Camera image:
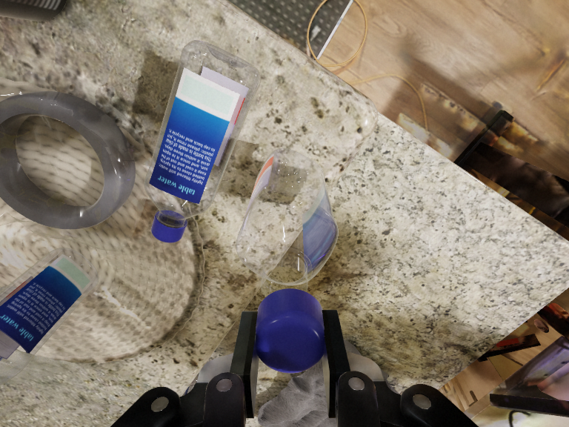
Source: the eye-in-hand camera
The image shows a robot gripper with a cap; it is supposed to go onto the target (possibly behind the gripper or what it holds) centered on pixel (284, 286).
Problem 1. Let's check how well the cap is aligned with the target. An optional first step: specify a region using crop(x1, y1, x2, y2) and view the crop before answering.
crop(190, 210, 370, 390)
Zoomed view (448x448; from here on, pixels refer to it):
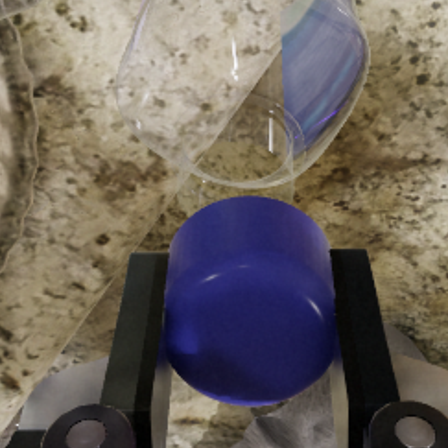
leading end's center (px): [250, 268]
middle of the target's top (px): [234, 190]
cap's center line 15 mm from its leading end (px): [249, 323]
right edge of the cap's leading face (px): [333, 271]
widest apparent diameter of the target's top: 118 px
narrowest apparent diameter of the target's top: 94 px
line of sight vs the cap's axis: 36.0°
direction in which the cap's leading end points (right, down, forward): [0.02, -0.31, 0.95]
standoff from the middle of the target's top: 25.0 mm
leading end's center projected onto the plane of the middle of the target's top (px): [251, 183]
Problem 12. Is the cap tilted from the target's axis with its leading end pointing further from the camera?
yes
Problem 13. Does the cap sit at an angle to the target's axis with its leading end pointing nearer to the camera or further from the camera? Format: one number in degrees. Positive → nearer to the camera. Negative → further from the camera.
-7.6
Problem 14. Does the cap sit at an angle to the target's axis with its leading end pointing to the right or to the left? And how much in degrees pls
0.5° left
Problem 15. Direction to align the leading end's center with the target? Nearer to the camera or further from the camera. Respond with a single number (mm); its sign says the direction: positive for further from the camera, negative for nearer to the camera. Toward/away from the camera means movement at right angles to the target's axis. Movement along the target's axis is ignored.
+2.0
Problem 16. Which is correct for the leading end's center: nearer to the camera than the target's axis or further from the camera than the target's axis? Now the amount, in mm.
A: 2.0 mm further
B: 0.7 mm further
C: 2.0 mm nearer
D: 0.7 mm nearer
C
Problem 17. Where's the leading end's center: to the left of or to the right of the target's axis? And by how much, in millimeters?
3.6 mm right
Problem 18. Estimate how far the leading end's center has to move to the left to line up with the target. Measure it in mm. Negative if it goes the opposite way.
+3.6
